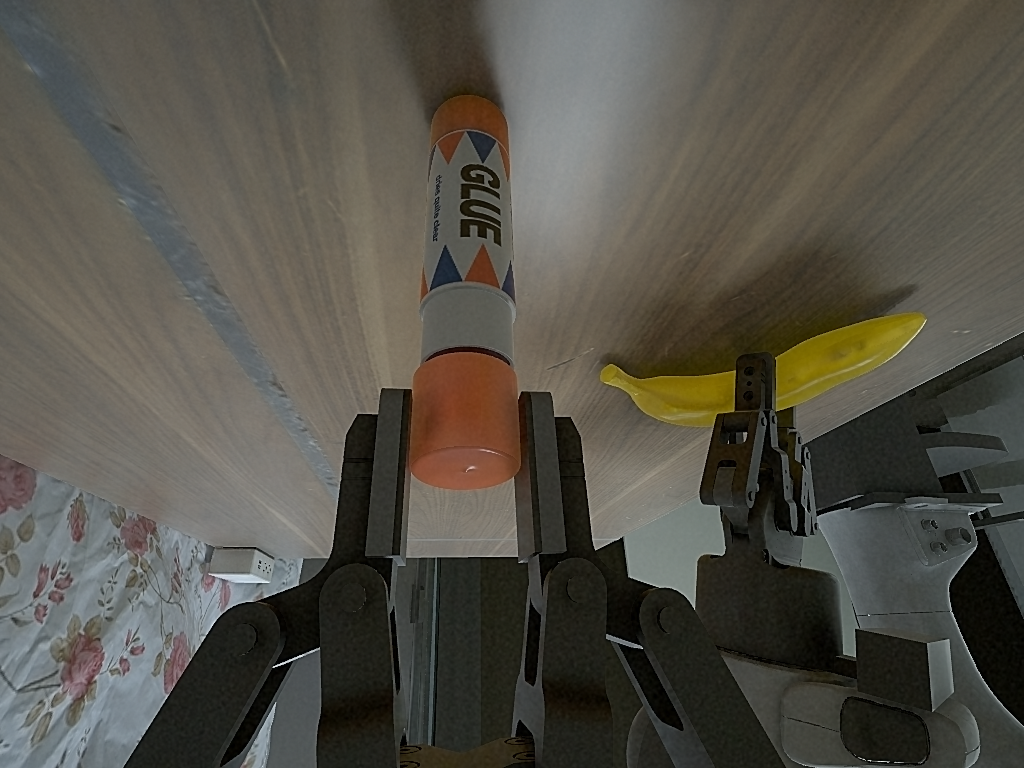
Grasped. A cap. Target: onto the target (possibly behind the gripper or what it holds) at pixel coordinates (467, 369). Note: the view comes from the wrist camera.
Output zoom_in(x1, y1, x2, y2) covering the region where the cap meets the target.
zoom_in(360, 290, 590, 520)
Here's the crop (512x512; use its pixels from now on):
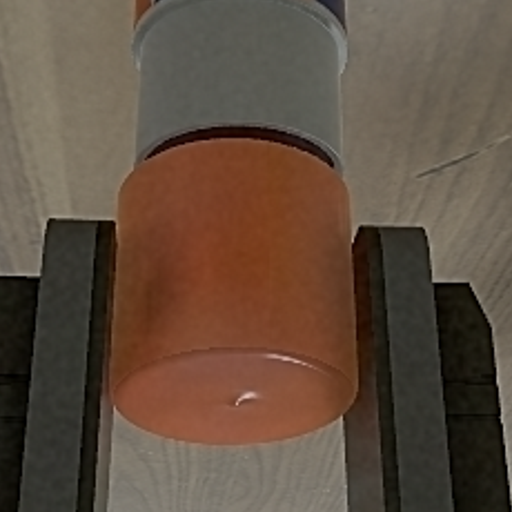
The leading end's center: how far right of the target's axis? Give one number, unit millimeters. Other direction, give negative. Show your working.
Leading end at (234, 206), target at (239, 176)
Gap along the axis ≈ 3.8 mm
Pushed straight on, it lands at (235, 177)
Its miss has a component of 4.4 px left
Scale that way ≈ 8.44 px/mm
Offset = 4.4 / 8.44 = 0.5 mm
Answer: -0.5
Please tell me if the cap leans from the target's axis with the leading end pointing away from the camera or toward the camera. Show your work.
If it were straight, the cap would be seen about 63° from end-on
It's seen about 57° from end-on
Its back end leans 63 - 57 = 6° toward the camera, so its leading end points away from the camera
Answer: away
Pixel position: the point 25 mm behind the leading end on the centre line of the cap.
(234, 404)
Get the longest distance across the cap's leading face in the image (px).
233 px
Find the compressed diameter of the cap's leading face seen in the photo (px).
127 px
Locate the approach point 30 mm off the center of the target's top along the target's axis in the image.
(236, 423)
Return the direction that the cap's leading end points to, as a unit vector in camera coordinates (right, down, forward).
[-0.05, -0.84, 0.54]
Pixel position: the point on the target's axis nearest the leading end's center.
(239, 205)
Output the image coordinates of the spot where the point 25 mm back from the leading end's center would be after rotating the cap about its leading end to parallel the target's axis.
(232, 413)
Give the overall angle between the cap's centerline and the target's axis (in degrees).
6 degrees
